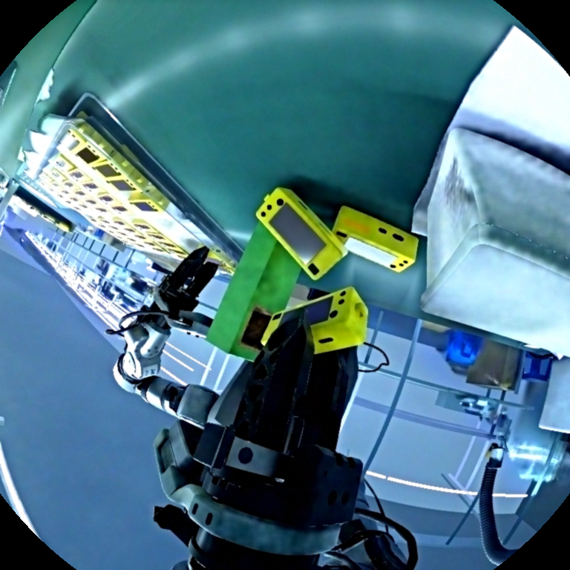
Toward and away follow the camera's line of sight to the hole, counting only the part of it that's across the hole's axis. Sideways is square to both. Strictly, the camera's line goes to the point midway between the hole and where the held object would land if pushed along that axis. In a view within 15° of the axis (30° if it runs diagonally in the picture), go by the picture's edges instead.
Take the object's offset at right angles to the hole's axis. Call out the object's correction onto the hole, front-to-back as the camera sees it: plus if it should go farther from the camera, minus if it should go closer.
+4.8 mm

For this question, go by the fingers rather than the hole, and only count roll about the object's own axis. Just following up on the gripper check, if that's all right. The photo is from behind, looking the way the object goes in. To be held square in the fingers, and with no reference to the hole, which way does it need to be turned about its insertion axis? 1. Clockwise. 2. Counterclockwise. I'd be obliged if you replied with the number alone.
2

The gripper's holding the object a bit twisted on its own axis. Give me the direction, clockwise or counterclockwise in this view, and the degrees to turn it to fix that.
Counterclockwise, 5.3°

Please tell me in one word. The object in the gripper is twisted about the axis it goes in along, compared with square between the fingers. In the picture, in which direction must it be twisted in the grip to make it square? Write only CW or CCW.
CCW

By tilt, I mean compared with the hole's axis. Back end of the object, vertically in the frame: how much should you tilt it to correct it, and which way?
24.7°, down

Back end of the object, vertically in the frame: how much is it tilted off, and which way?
24.7°, up

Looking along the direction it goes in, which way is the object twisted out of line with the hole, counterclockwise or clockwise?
It's twisted 22.3° clockwise out of line.

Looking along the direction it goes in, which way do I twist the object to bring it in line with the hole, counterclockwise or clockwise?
Twist it 22.3° counterclockwise.

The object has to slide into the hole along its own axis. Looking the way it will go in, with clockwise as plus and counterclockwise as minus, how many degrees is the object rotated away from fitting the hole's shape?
+22.3°
